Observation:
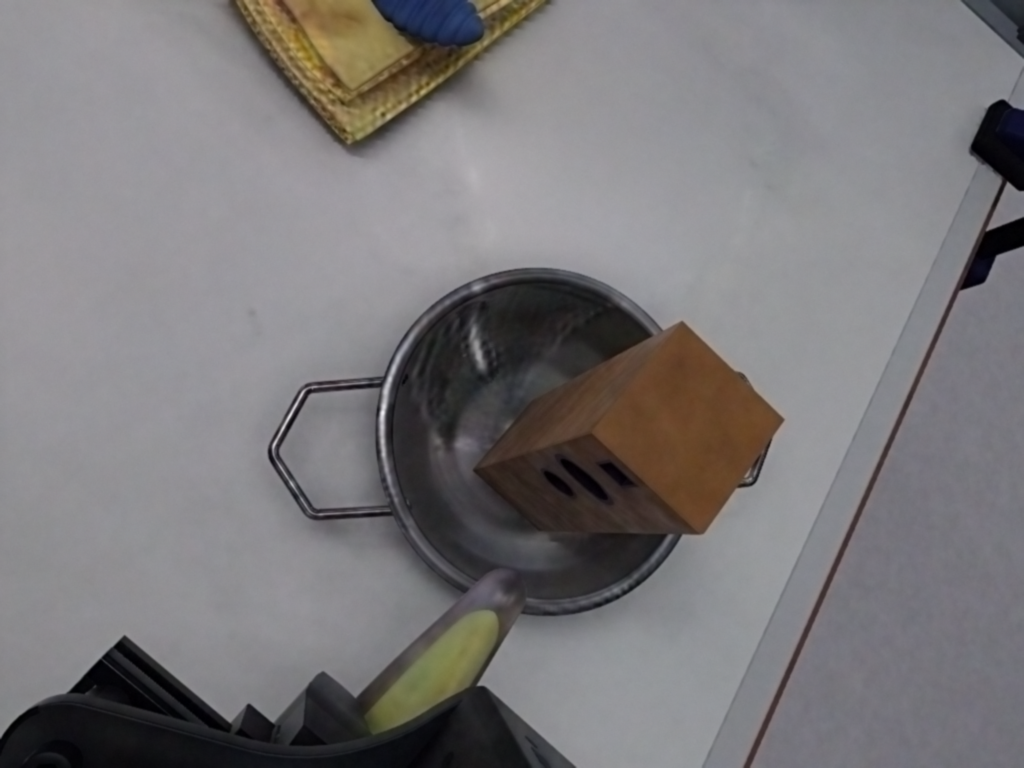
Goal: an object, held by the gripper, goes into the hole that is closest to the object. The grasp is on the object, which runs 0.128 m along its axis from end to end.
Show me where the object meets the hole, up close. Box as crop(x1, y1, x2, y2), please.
crop(290, 270, 720, 700)
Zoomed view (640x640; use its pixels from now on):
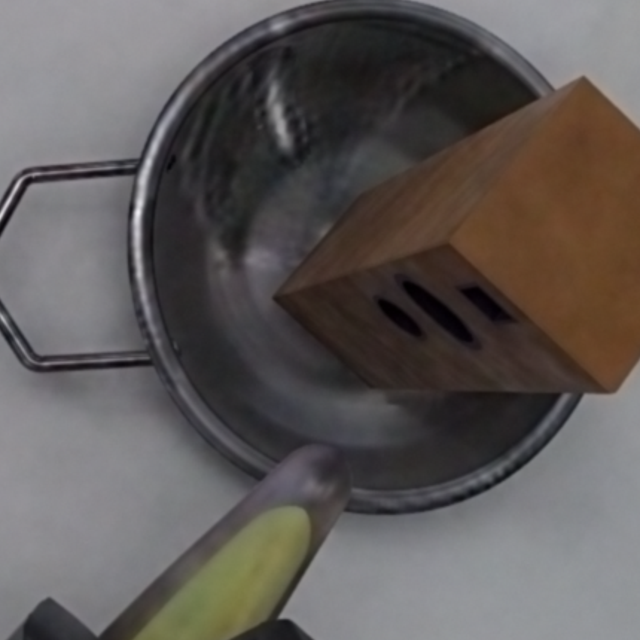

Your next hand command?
Swing the object's tail end 3 degrees right and 4 degrees towards the camera, pivoting on its leading end. Move the object 1.6 mm left and 3.0 mm towards the camera. Then slide it straight in.

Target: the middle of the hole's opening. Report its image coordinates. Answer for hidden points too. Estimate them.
[438, 311]

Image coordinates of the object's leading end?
[341, 451]

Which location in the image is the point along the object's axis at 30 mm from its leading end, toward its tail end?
[194, 621]

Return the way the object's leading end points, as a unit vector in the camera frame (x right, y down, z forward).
[0.67, -0.70, 0.24]

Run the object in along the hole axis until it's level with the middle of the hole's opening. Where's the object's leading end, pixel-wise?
[443, 323]

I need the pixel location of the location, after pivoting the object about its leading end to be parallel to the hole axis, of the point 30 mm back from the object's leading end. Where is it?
[201, 629]
